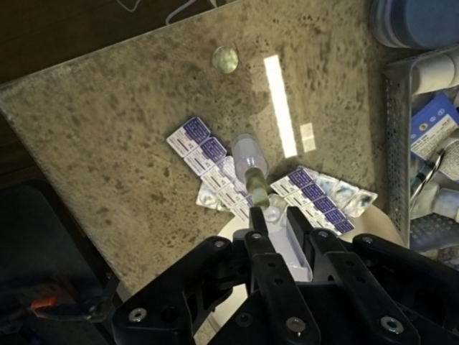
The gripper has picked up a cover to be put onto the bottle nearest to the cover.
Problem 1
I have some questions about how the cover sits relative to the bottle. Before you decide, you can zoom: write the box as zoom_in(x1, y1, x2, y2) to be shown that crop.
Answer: zoom_in(220, 180, 320, 280)
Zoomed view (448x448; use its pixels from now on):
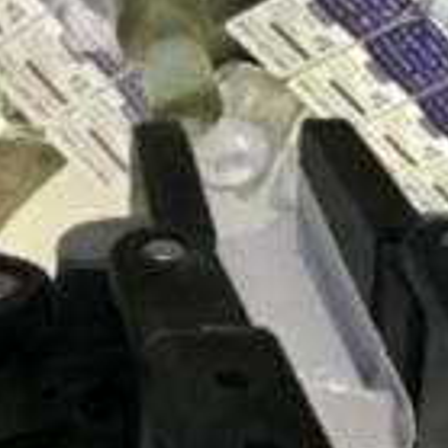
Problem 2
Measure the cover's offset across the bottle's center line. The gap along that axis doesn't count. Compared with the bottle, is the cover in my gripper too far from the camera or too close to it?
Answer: It's too far from the camera.
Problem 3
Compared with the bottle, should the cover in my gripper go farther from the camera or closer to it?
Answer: It should go closer to the camera.
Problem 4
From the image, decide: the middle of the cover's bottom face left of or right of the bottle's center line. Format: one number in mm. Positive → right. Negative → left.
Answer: 3.2
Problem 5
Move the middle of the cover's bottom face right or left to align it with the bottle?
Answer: Left
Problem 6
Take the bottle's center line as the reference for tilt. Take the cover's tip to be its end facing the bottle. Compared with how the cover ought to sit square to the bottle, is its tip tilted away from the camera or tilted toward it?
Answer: Away from the camera
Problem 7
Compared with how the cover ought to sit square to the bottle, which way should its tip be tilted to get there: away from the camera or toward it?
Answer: Toward it
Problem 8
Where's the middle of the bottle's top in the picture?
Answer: [188, 113]
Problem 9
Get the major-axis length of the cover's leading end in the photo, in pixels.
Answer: 140
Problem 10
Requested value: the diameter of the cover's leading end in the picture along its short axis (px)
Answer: 116
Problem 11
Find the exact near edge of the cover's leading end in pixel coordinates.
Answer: [211, 120]
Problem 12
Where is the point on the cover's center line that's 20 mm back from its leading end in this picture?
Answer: [257, 255]
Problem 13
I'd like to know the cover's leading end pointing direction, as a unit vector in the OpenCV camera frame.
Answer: [-0.04, -0.35, 0.94]
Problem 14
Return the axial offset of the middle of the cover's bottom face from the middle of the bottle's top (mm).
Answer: 17.4
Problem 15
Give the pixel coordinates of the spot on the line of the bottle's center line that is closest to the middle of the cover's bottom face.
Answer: [205, 175]
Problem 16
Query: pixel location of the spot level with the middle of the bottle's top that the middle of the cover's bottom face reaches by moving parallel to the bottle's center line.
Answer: [209, 116]
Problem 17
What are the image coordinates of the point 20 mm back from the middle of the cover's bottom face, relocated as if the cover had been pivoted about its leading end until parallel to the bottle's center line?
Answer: [256, 266]
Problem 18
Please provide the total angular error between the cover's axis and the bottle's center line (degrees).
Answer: 5.0
